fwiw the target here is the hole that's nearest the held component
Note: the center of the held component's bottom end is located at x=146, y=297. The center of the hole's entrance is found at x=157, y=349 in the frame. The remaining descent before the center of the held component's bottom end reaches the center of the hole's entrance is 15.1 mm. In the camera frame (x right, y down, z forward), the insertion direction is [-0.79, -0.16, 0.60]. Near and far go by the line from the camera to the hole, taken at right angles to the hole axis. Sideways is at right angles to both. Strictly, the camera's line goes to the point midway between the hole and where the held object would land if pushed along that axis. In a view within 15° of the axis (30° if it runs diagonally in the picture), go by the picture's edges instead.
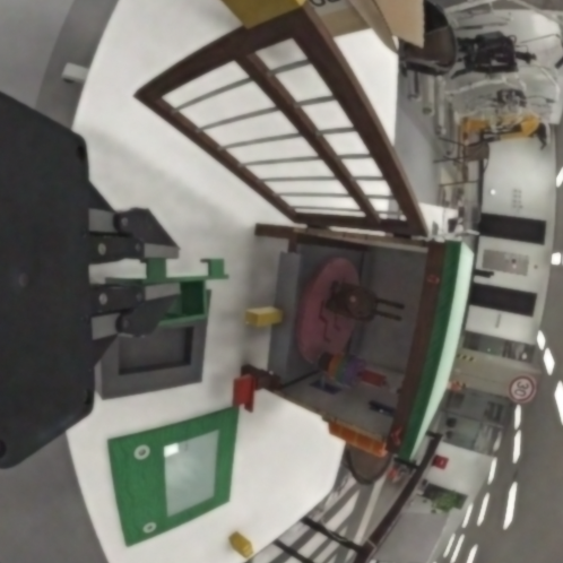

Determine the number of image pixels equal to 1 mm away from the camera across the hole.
1.0
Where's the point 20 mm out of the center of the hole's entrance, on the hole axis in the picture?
x=169, y=358
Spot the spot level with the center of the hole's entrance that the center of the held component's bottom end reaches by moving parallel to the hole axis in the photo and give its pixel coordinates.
x=137, y=292
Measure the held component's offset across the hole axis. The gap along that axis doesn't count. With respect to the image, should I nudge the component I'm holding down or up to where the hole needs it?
down
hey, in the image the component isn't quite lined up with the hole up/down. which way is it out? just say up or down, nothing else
up
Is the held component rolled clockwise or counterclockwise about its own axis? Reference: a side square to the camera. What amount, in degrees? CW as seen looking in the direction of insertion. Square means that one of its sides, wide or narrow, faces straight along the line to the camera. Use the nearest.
11° counterclockwise
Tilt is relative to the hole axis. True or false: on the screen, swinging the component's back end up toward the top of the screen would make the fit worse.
True
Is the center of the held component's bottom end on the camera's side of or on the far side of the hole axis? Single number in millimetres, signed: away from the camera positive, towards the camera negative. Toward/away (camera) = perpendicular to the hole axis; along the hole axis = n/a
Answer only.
-42.7
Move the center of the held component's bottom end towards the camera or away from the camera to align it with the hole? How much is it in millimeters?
42.7 mm away
